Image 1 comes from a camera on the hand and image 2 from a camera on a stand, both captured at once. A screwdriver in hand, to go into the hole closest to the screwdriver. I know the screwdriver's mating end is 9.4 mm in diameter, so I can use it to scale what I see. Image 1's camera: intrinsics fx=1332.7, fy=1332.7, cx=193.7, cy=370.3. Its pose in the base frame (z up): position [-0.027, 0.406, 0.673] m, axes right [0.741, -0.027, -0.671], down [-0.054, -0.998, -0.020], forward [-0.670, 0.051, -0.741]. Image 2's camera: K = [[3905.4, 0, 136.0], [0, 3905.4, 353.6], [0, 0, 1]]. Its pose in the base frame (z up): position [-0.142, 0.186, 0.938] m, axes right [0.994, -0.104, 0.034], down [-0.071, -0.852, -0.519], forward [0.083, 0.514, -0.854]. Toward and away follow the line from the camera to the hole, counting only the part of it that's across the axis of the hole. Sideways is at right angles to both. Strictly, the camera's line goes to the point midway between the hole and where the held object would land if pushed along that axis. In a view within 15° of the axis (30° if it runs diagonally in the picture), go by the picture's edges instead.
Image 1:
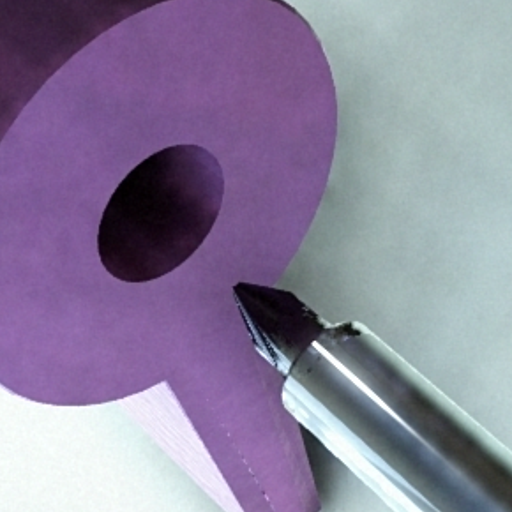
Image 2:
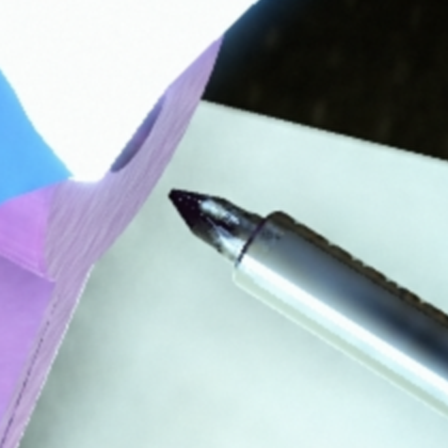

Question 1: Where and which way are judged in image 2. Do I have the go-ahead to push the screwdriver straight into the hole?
Not yet. Tilt the screwdriver's tail end 5° toward the top of the picture, pivoting on its leading end. Move the screwdriver 5.8 mm toward the top of the picture and 3.5 mm nearer to the camera. Then guide it straight in.
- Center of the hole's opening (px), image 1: [162, 215]
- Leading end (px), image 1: [236, 287]
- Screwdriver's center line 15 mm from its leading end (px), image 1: [353, 392]
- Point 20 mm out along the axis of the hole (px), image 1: [316, 342]
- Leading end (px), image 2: [170, 192]
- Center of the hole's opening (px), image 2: [140, 116]
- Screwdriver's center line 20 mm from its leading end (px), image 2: [323, 288]
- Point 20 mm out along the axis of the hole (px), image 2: [300, 198]
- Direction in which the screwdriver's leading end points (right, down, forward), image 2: [-0.82, -0.53, 0.22]
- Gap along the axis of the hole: 6.0 mm
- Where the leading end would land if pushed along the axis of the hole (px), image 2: [123, 167]
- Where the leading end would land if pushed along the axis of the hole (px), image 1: [194, 252]
